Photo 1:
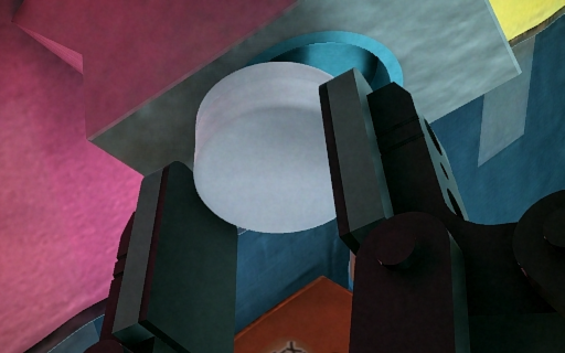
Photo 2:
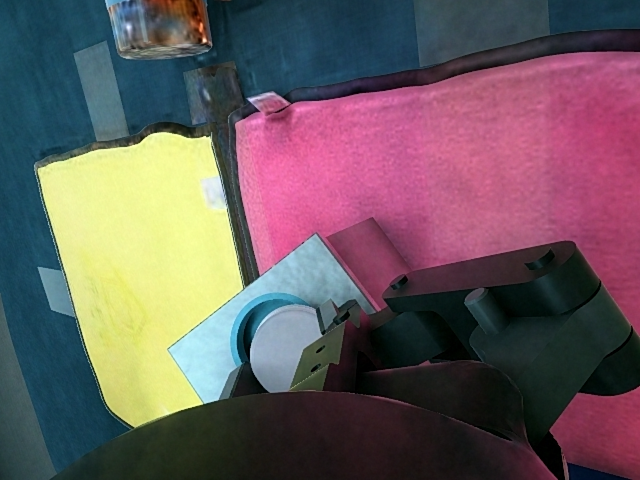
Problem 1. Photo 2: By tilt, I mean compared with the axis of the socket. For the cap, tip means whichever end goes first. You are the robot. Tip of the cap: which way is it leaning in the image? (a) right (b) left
b
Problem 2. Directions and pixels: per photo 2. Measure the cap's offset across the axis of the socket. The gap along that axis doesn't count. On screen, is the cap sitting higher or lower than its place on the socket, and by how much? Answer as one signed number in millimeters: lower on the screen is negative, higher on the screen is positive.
-0.9 mm
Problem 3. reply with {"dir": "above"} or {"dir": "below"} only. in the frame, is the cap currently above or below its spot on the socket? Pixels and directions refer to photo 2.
{"dir": "below"}
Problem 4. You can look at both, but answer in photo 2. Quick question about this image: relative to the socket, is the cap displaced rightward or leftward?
It's displaced rightward.
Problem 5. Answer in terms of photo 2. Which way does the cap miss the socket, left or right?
right
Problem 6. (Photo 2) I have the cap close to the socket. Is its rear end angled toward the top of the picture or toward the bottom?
Bottom
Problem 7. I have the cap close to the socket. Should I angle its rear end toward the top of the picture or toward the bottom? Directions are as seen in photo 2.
Top
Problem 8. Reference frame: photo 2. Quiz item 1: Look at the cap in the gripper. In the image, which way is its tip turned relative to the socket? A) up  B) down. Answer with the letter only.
A
